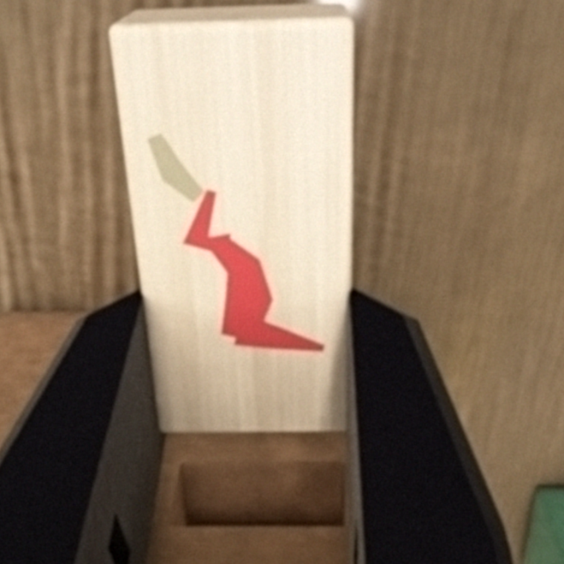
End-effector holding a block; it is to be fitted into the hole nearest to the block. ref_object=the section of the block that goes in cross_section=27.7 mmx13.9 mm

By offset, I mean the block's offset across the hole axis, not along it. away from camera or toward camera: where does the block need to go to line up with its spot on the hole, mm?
away from camera, 1.9 mm
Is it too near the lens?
Yes
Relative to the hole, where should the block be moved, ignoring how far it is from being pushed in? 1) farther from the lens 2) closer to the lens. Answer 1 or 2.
1
